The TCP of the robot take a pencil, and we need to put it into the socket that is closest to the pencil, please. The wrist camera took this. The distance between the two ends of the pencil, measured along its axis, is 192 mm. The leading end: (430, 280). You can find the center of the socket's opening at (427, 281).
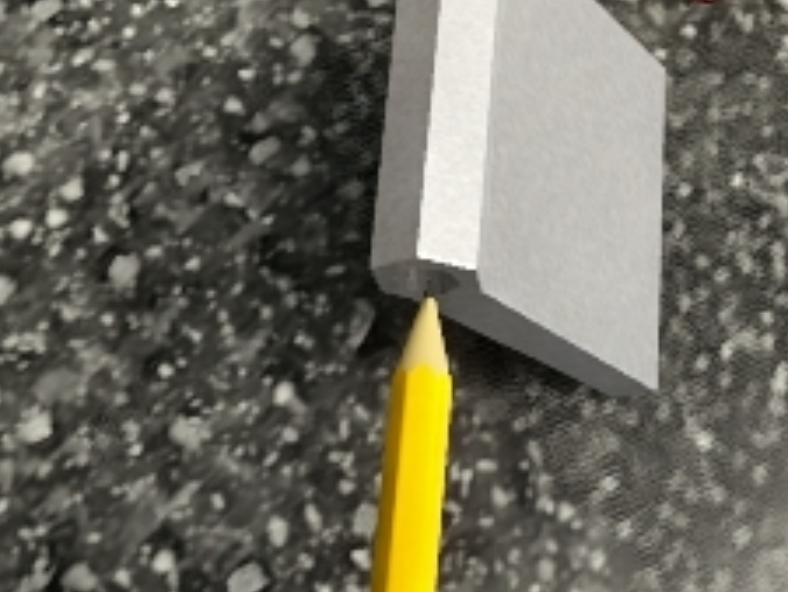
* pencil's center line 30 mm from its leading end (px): (410, 504)
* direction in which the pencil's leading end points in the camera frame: [0.09, -0.92, 0.39]
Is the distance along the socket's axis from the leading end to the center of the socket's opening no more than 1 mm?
yes
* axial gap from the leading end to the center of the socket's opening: 0 mm
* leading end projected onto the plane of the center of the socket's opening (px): (431, 276)
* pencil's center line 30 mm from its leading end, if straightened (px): (410, 510)
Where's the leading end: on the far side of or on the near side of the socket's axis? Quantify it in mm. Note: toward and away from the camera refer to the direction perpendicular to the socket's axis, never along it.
near side, 2 mm
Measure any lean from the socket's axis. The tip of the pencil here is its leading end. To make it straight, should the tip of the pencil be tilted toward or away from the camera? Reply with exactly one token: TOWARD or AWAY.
TOWARD
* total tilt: 5°
